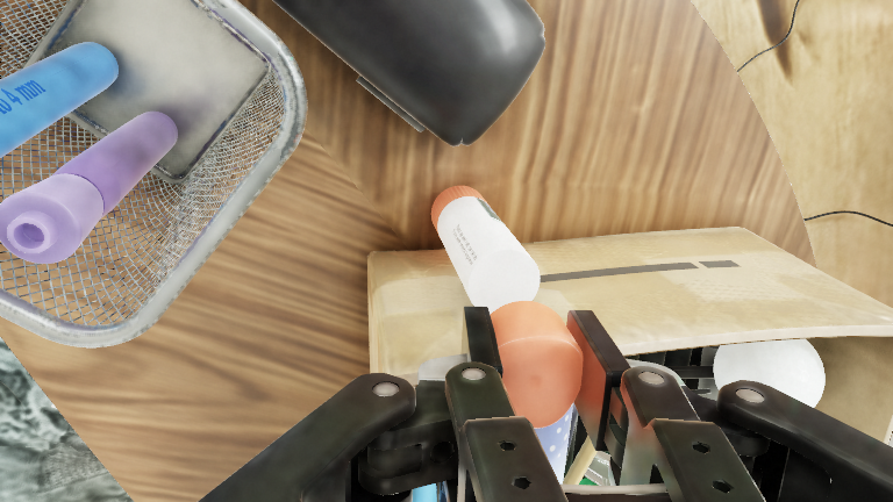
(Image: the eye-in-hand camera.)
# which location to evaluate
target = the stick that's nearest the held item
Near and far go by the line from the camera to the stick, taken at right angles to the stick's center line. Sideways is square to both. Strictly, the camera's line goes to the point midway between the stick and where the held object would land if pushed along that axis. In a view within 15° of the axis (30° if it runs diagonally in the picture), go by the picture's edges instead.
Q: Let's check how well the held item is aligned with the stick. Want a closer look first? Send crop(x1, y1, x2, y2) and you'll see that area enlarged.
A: crop(400, 180, 640, 420)
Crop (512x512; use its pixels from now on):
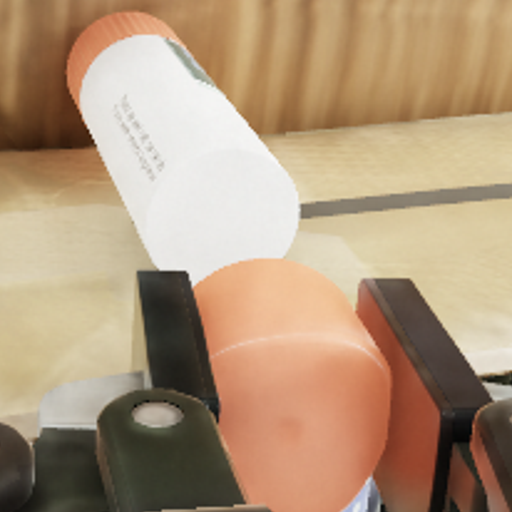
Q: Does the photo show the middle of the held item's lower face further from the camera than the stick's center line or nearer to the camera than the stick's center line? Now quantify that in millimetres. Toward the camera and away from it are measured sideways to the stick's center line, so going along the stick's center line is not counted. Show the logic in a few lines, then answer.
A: Leading end at (262, 351), stick at (222, 222)
Gap along the axis ≈ 33.5 mm
Pushed straight on, it lands at (201, 245)
Its miss has a component of 8.4 px further from the camera
Scale that way ≈ 5.27 px/mm
Offset = 8.4 / 5.27 = 1.6 mm
=> 1.6 mm further
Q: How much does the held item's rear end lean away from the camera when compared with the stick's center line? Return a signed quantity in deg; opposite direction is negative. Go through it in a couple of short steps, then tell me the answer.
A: Leading end at (262, 351)
20 mm back along its center line: (284, 413)
If it were straight, that would be at (310, 435)
The difference has a component of 28.8 px nearer to the camera
At about 6.36 px/mm, that's 28.8 / 6.36 = 4.5 mm
Its rear end leans asin(4.5 / 20) = 13° that way, so its leading end points further from the camera
=> -13
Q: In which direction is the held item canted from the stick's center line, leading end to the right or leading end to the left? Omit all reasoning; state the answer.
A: Right
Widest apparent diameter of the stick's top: 161 px
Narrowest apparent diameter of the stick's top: 137 px
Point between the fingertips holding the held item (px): (266, 341)
